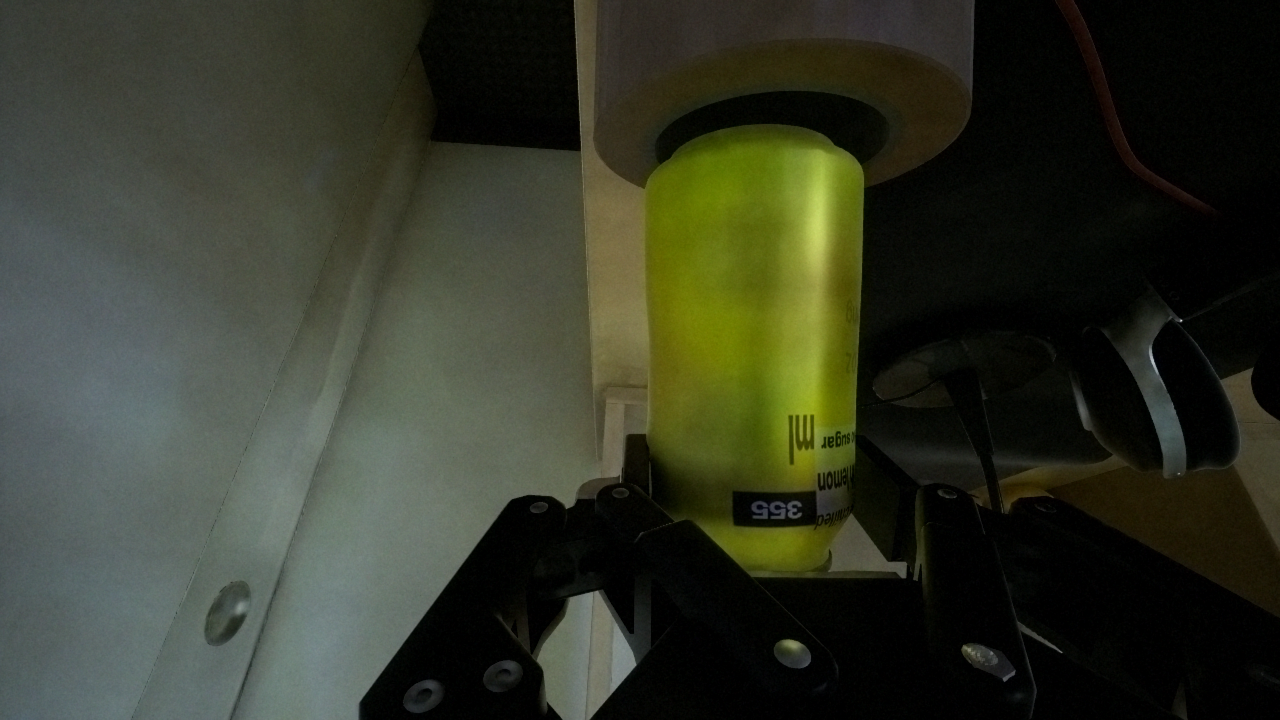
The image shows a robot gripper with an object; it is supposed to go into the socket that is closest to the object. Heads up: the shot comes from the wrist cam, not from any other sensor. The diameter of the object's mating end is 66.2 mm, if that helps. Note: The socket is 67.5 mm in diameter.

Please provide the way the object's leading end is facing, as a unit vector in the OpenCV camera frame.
[0.02, -1.00, -0.01]
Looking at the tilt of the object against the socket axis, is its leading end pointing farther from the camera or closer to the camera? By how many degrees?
Closer, 0.8 degrees
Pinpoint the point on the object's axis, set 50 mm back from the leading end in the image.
[746, 319]
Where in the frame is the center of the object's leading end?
[750, 159]
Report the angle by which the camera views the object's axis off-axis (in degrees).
68.8 degrees
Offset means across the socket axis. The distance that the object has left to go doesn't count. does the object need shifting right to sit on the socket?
yes
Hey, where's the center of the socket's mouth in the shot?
[765, 151]
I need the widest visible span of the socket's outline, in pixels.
236 px
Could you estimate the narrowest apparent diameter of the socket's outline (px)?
97 px
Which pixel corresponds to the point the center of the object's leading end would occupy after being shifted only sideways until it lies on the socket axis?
[765, 151]
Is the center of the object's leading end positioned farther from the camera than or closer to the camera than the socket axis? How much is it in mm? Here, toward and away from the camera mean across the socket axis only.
Farther, 5.5 mm
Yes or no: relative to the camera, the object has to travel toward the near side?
Yes
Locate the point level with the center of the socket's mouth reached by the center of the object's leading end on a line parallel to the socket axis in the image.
[750, 159]
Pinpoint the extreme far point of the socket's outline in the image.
[763, 189]
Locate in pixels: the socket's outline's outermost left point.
[655, 158]
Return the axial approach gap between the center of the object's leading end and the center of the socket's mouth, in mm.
0.1 mm
